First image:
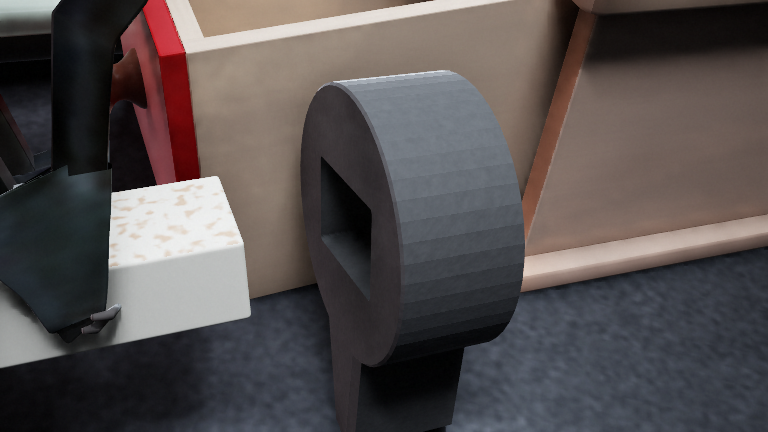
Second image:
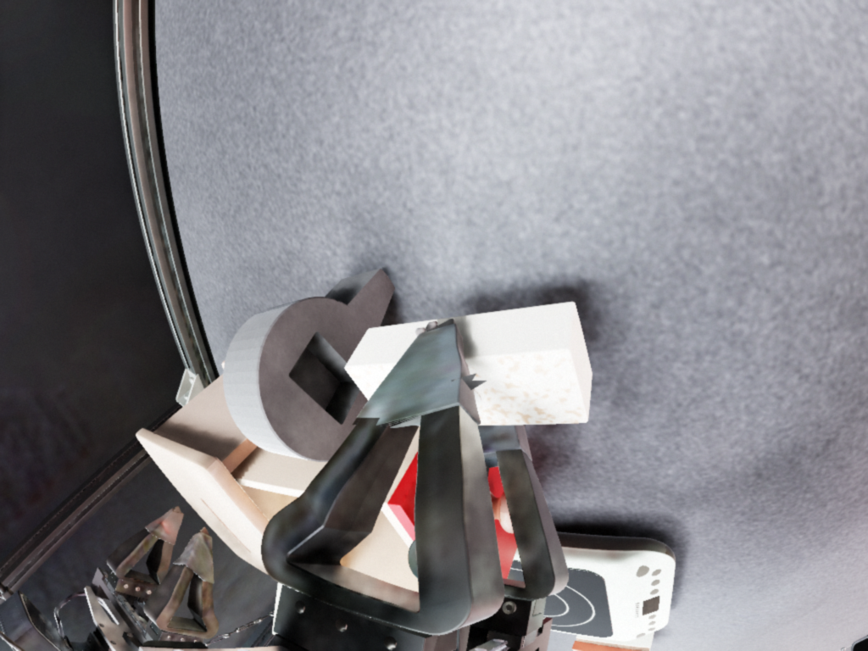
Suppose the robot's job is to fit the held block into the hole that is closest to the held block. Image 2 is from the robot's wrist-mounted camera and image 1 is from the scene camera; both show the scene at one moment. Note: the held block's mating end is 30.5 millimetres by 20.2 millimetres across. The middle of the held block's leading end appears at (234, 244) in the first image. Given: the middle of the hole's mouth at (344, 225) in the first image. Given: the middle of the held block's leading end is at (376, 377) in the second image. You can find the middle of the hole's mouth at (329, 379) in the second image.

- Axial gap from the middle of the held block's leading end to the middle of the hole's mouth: 26 mm
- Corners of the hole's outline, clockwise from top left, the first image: (320, 155), (371, 210), (369, 302), (321, 238)
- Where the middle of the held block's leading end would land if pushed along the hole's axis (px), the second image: (330, 379)
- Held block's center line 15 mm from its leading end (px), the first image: (167, 256)
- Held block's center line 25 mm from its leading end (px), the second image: (436, 374)
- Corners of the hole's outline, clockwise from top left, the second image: (316, 330), (364, 381), (341, 425), (287, 375)
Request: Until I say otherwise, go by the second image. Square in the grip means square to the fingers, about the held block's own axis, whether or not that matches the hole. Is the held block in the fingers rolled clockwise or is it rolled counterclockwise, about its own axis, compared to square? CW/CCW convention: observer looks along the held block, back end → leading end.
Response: Clockwise
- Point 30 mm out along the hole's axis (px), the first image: (218, 246)
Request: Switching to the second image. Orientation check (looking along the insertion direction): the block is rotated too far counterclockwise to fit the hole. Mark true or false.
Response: False
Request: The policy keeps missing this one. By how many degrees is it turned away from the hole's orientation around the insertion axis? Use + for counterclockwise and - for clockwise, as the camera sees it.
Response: -5°
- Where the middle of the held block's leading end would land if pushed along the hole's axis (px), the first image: (343, 226)
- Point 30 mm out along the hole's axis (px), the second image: (383, 376)
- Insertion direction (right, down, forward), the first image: [0.92, -0.15, 0.36]
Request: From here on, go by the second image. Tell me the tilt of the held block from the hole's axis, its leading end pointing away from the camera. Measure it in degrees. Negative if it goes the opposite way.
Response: -6
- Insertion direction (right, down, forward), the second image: [-0.81, 0.11, 0.58]
